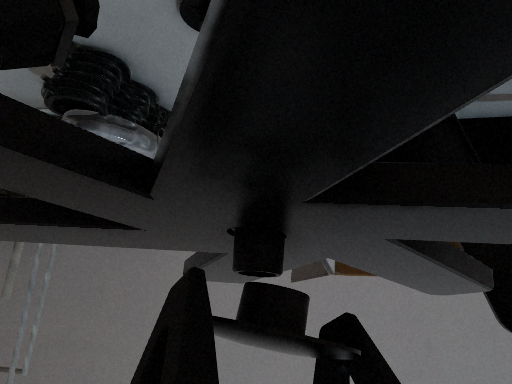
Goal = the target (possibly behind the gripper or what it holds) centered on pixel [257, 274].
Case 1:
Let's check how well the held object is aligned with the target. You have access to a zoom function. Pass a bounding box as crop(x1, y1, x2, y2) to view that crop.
crop(210, 190, 370, 350)
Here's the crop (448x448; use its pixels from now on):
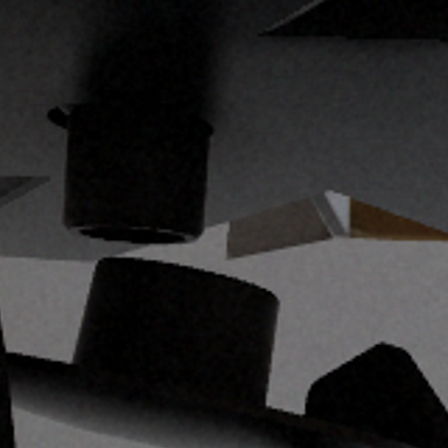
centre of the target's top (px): [132, 235]
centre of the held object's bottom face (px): [187, 279]
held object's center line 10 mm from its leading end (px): [168, 378]
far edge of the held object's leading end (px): [184, 291]
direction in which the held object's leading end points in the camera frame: [0.21, -0.92, 0.32]
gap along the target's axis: 4.4 mm
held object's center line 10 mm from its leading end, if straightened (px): [181, 380]
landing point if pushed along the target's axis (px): [190, 236]

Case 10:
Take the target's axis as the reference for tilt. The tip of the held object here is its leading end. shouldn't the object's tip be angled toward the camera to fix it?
yes

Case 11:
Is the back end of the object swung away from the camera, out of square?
No

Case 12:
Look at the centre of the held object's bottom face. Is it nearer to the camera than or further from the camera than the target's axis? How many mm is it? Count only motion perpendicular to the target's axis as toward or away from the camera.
Can't tell exactly from this view: somewhere between 5.0 mm nearer and 5.0 mm further. I'd look again from closer, or from another side.

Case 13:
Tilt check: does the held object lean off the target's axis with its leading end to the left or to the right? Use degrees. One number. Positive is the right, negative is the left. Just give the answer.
7.6

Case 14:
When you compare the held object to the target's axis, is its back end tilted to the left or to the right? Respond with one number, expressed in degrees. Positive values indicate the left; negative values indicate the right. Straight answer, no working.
7.6

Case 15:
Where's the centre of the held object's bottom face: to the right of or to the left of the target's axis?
right

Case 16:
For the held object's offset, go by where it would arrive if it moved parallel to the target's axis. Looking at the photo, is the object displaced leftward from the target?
No
